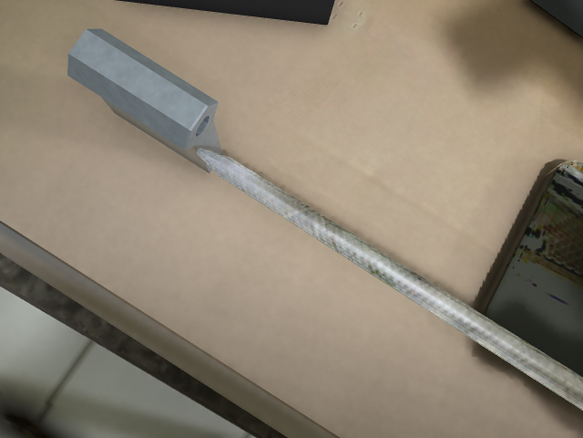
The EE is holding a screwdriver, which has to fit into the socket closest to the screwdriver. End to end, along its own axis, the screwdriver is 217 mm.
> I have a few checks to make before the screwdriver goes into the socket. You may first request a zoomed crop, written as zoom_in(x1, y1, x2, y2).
zoom_in(120, 80, 270, 230)
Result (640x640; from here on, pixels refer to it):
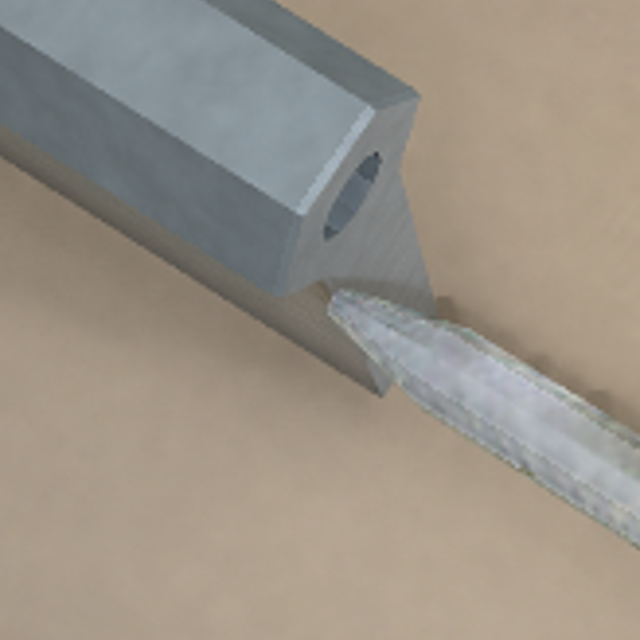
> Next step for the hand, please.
Swing the screwdriver's rear end 19° away from the camera, pivoting on its leading end. Shift the screwdriver 5.8 mm up in the image and 1.0 mm away from the camera. Then slide it straight in.
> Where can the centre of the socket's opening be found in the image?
(352, 196)
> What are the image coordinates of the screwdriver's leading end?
(339, 303)
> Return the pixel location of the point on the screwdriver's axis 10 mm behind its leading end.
(463, 380)
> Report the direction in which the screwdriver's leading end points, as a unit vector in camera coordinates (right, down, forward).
[-0.78, -0.50, 0.38]
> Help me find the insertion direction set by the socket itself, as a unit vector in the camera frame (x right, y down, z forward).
[-0.84, -0.53, 0.06]
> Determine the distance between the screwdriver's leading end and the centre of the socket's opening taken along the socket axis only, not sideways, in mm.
3.0
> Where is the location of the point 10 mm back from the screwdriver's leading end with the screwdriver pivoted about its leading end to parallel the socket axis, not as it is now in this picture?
(478, 391)
